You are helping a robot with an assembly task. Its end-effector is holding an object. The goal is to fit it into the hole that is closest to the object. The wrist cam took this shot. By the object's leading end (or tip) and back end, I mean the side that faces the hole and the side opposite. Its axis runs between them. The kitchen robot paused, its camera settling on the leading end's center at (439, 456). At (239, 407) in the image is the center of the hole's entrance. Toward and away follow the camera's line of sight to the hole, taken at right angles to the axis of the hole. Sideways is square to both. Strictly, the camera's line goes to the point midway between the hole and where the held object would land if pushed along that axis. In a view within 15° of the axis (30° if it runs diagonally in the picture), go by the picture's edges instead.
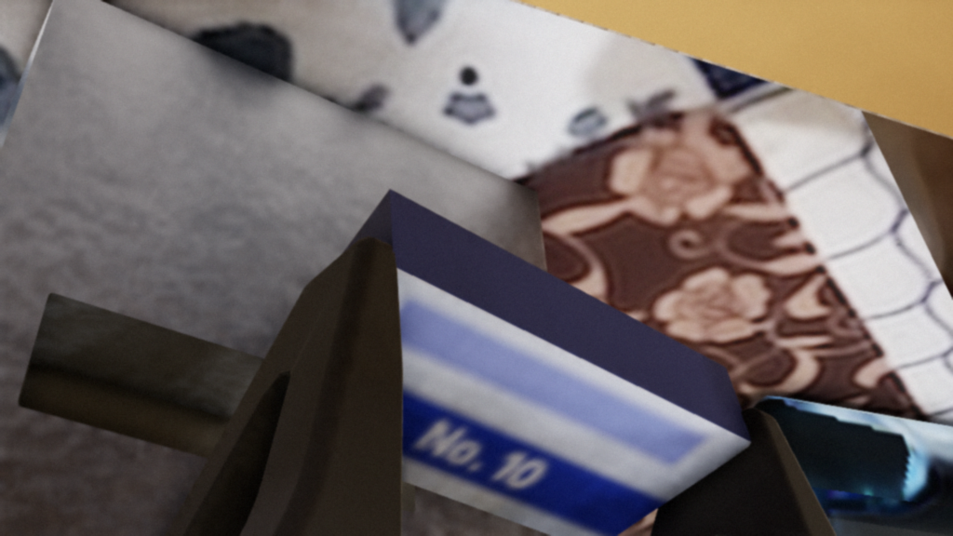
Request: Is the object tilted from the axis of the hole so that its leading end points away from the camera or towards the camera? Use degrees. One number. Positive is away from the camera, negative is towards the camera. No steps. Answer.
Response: -9
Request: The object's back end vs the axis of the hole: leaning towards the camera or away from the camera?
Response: Away
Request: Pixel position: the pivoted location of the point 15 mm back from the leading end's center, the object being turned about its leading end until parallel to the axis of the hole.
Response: (507, 396)
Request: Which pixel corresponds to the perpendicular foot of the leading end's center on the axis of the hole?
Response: (304, 328)
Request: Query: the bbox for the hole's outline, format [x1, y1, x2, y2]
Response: [15, 291, 415, 513]
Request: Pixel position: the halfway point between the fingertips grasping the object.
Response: (554, 348)
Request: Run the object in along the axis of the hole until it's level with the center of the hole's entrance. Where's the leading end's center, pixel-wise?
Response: (362, 524)
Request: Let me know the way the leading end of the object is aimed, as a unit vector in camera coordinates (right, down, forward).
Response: [-0.60, 0.63, 0.49]
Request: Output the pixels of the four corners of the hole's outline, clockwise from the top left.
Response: (48, 291), (413, 405), (415, 513), (15, 409)
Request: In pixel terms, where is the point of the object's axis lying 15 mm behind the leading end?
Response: (513, 386)
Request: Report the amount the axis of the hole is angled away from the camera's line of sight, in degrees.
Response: 38
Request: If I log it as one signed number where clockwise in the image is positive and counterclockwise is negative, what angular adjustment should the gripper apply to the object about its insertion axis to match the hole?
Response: -2°
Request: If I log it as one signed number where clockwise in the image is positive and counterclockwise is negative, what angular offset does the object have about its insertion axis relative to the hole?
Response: 2°
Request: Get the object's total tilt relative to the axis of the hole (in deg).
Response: 9
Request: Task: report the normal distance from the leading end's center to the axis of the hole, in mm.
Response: 23
